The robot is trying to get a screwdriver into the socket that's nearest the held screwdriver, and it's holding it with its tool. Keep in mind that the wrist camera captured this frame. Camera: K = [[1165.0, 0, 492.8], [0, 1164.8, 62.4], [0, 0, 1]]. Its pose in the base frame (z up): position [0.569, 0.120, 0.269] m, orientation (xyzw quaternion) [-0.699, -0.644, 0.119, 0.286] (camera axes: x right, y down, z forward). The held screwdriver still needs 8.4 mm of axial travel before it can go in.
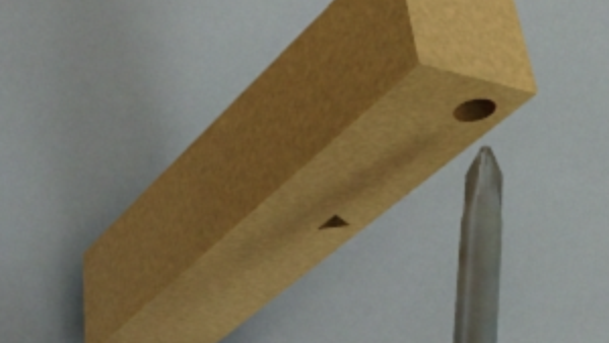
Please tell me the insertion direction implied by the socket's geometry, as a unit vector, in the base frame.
[-1.00, -0.06, 0.00]
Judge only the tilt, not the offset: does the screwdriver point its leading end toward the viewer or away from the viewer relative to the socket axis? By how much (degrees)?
0°
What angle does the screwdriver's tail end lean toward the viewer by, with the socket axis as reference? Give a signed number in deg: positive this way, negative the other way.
0
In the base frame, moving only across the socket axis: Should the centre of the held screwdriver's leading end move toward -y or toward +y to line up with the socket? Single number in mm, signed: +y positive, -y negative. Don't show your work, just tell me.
+0.2
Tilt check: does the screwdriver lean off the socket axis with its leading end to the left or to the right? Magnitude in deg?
15° right
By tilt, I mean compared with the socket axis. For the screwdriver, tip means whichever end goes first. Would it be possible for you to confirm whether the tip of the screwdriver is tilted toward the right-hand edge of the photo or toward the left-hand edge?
It is tilted toward the right-hand edge.
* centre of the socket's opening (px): [474, 110]
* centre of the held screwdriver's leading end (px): [485, 147]
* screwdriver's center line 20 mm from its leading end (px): [479, 264]
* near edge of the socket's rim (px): [472, 99]
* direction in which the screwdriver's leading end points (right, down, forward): [0.05, -0.86, 0.50]
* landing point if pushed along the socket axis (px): [476, 104]
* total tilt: 15°
